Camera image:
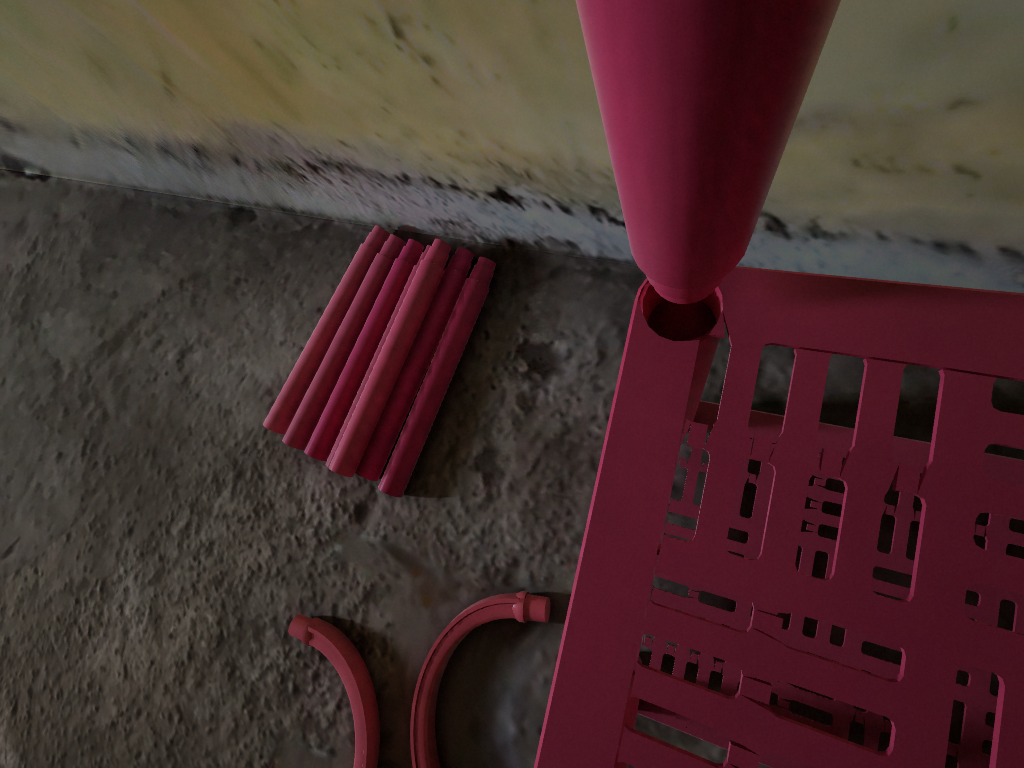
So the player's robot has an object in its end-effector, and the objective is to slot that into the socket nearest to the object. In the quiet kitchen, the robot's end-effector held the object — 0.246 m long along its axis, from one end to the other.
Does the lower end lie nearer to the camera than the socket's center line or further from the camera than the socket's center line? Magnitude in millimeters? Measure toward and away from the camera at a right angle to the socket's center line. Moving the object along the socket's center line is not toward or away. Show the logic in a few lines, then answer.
Lower end at [685, 270], socket at [681, 304]
Gap along the axis ≈ 10.7 mm
Pushed straight in, it lands at [684, 285]
Its miss has a component of 19.1 px further from the camera
Scale that way ≈ 3.38 px/mm
Offset = 19.1 / 3.38 = 5.7 mm
Answer: 5.7 mm further
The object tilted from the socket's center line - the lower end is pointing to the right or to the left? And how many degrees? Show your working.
Lower end at [685, 270]
50 mm back along its center line: [692, 172]
If it were straight, that would be at [691, 154]
The difference has a component of 1.7 px to the right
At about 6.37 px/mm, that's 1.7 / 6.37 = 0.3 mm
Its top leans asin(0.3 / 50) = 0° that way
Answer: 0°
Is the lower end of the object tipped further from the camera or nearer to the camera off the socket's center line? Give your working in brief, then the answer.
Lower end at [685, 270]
50 mm back along its center line: [692, 172]
If it were straight, that would be at [691, 154]
The difference has a component of 18.1 px nearer to the camera
At about 5.45 px/mm, that's 18.1 / 5.45 = 3.3 mm
Its top leans asin(3.3 / 50) = 4° that way, so its lower end points further from the camera
Answer: further
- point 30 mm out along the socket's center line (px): [683, 260]
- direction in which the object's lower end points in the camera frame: [0.31, 0.11, 0.94]
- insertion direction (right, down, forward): [0.31, 0.18, 0.93]
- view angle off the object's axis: 19°
